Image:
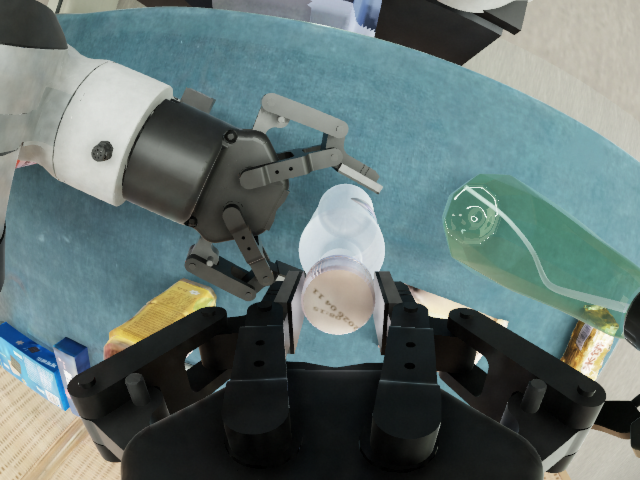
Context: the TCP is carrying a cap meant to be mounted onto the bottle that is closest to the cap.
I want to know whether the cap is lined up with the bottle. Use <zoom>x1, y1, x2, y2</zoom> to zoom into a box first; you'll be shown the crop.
<zoom>270, 210, 410, 350</zoom>
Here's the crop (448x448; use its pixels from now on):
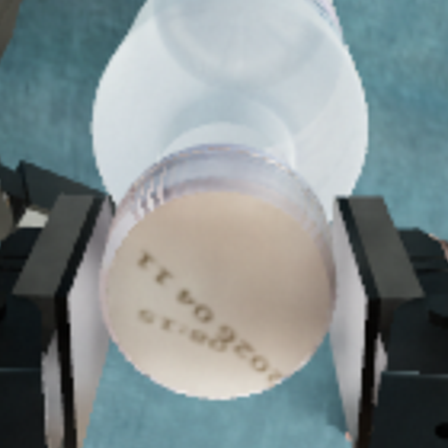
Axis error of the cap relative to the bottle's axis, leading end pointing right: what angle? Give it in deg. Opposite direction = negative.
-1
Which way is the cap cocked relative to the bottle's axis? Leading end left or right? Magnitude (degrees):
1° left
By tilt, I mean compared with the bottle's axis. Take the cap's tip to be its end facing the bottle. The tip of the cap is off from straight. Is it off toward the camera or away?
away
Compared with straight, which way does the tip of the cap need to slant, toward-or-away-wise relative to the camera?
Toward the camera
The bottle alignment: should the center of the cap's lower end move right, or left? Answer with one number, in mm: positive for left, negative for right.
+0.3
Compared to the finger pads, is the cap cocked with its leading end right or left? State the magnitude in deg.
0°
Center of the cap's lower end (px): (220, 251)
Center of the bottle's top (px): (223, 192)
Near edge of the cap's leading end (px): (228, 142)
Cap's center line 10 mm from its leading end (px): (219, 274)
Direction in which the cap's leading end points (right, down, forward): [0.06, -0.18, 0.98]
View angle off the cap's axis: 19°
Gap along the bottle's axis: 27.5 mm
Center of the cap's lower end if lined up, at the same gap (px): (218, 254)
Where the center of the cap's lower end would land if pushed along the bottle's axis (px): (225, 189)
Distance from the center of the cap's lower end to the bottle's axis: 0.6 mm
